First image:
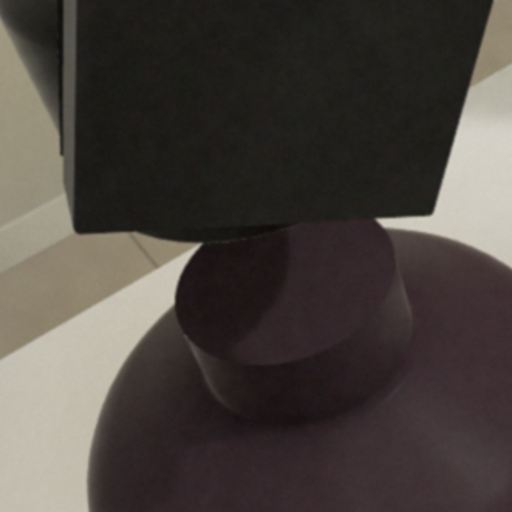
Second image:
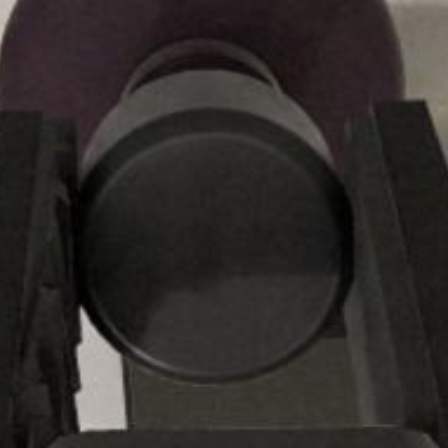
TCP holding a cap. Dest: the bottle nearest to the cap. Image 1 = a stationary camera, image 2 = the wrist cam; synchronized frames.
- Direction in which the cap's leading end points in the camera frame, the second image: [0.04, -0.16, 0.99]
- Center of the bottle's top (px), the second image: (203, 139)
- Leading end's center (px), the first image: (250, 127)
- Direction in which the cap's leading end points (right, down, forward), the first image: [0.14, 0.69, 0.72]

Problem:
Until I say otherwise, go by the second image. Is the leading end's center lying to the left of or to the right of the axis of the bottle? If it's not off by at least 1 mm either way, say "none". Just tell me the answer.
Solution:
none
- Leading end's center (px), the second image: (207, 194)

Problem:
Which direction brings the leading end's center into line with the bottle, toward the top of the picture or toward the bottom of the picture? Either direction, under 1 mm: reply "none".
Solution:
Up

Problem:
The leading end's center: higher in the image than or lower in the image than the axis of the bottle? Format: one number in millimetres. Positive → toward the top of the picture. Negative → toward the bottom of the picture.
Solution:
-2.0

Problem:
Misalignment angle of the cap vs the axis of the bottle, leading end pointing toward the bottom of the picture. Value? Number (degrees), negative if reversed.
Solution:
0
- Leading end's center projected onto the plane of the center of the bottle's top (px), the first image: (301, 269)
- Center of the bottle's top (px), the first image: (284, 276)
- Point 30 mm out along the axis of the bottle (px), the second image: (208, 200)
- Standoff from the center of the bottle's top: 21.1 mm
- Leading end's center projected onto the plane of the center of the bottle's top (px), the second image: (203, 152)
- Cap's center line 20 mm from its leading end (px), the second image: (211, 246)

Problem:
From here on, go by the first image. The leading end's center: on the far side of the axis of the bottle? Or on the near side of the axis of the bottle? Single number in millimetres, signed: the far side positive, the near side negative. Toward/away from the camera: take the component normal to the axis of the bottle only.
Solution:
0.1
